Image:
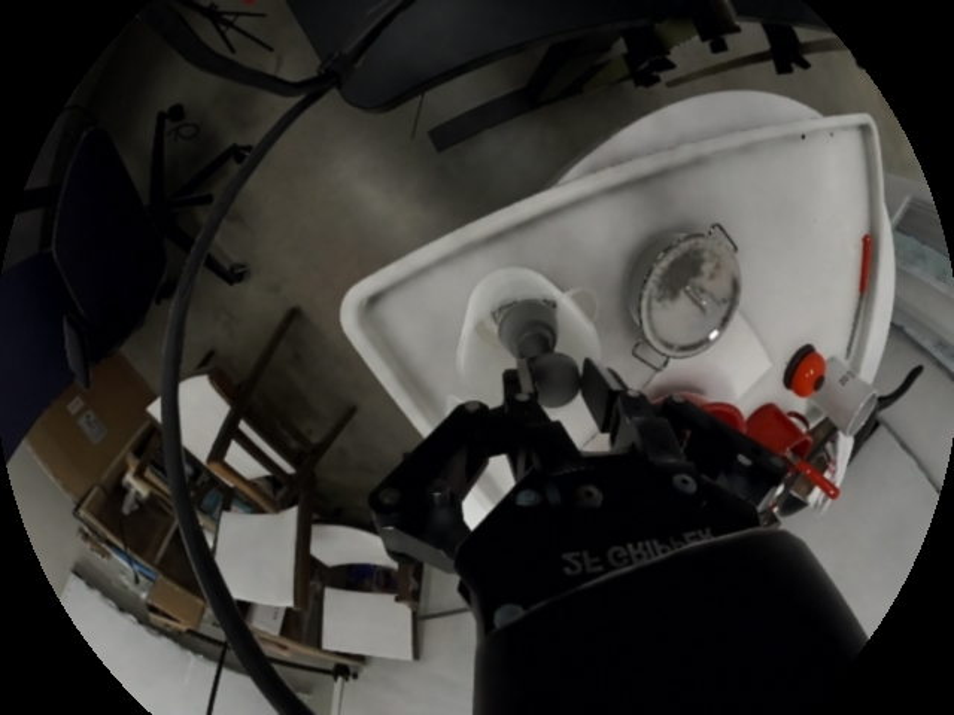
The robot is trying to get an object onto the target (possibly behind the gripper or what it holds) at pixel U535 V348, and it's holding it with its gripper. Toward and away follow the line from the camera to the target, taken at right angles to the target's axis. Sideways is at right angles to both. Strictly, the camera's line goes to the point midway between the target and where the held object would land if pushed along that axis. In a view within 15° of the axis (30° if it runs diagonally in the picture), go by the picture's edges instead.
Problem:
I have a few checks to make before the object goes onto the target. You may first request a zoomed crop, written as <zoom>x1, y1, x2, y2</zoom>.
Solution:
<zoom>480, 280, 630, 430</zoom>
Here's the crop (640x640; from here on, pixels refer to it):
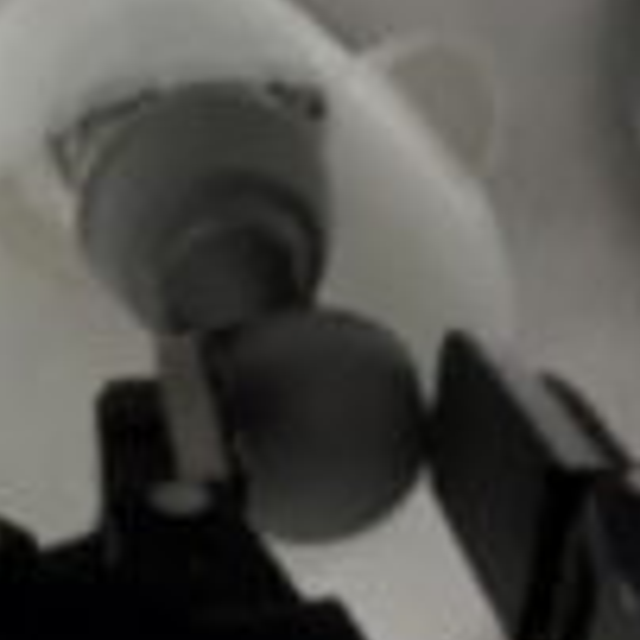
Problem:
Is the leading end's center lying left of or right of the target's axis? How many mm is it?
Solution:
3.1 mm right
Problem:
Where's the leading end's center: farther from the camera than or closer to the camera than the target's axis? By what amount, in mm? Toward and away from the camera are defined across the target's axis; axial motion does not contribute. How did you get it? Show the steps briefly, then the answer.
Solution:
Leading end at (308, 418), target at (235, 292)
Gap along the axis ≈ 25.2 mm
Pushed straight on, it lands at (269, 318)
Its miss has a component of 37.3 px farther from the camera
Scale that way ≈ 6.16 px/mm
Offset = 37.3 / 6.16 = 6.1 mm
Final answer: 6.1 mm farther
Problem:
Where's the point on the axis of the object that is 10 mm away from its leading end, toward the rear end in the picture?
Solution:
(324, 455)
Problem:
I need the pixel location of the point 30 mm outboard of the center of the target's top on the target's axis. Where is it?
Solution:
(279, 411)
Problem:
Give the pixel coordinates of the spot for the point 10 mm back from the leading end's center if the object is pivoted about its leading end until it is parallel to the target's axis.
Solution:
(326, 464)
